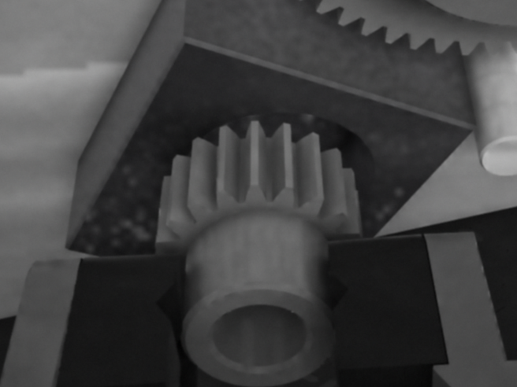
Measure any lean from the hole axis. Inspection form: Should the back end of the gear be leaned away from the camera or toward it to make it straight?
The back end should be leaned 11° away from the camera.
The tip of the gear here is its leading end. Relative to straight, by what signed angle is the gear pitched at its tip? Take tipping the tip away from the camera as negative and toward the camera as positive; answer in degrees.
-11°
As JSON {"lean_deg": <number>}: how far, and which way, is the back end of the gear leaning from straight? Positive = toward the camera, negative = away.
{"lean_deg": 11}
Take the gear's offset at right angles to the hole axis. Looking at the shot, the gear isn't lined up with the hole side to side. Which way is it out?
Left
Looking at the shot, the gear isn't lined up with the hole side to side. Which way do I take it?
Right
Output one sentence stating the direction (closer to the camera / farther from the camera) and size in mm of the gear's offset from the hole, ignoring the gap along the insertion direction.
The gear is 7.2 mm closer to the camera.
